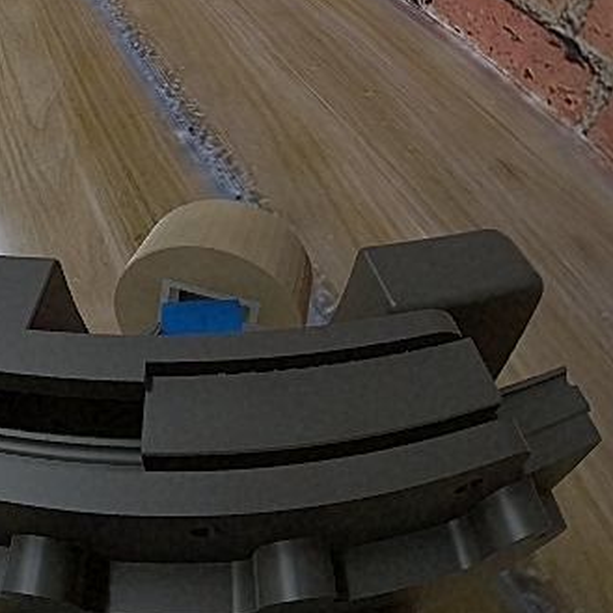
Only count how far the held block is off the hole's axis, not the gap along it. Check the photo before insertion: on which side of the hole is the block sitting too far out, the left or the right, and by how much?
The left, 1 mm
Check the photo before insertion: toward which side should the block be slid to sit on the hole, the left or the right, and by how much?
The right, 1 mm
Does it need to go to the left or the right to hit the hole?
right
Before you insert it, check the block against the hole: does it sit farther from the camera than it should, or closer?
Closer
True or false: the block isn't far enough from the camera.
True
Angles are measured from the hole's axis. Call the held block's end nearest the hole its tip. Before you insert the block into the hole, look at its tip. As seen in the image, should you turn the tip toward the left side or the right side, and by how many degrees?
The right side, 18 degrees
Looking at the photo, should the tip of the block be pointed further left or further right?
It should be pointed further right.
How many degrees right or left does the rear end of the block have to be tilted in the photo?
18° left.
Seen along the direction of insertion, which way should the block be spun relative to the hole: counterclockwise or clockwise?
It should be spun clockwise.
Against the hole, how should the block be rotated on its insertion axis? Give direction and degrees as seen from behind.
Clockwise 8°
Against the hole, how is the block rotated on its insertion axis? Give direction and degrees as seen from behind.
Anticlockwise 8°
